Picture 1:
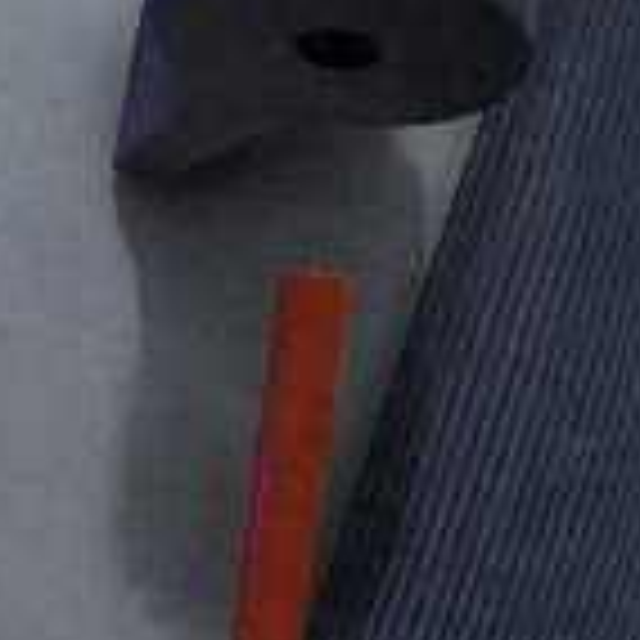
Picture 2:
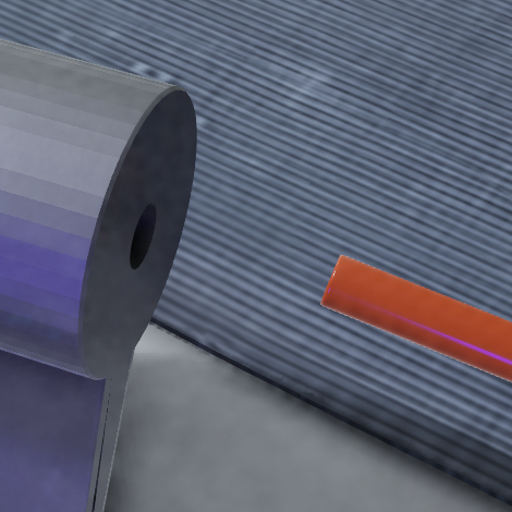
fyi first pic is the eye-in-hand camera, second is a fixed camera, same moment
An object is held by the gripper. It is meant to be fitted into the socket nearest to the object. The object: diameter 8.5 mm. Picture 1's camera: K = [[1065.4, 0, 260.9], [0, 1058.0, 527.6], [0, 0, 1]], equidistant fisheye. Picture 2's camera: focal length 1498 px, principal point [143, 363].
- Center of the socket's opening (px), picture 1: [338, 50]
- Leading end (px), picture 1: [314, 274]
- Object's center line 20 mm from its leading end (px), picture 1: [291, 442]
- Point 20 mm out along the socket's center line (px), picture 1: [320, 191]
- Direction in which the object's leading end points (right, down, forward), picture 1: [0.13, -0.98, -0.12]
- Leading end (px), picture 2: [330, 279]
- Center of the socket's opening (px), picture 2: [143, 236]
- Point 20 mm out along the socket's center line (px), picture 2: [259, 270]
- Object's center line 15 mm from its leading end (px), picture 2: [421, 315]
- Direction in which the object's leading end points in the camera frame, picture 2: [-0.92, -0.38, 0.12]
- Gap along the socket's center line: 31.4 mm
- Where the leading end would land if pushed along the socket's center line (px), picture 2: [143, 224]
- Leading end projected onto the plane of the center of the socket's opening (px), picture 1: [342, 41]

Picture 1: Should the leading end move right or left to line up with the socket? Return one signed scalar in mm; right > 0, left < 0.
-0.4

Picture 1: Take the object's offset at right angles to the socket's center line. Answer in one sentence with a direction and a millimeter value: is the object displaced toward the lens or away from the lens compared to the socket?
It is displaced 2.5 mm toward the lens.

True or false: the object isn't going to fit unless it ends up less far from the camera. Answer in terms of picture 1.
False

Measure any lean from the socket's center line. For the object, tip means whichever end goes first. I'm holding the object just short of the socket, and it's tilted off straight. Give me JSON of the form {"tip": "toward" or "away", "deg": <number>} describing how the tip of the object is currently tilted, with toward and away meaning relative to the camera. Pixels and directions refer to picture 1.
{"tip": "toward", "deg": 9}

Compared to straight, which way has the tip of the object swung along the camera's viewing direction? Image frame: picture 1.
Toward the camera
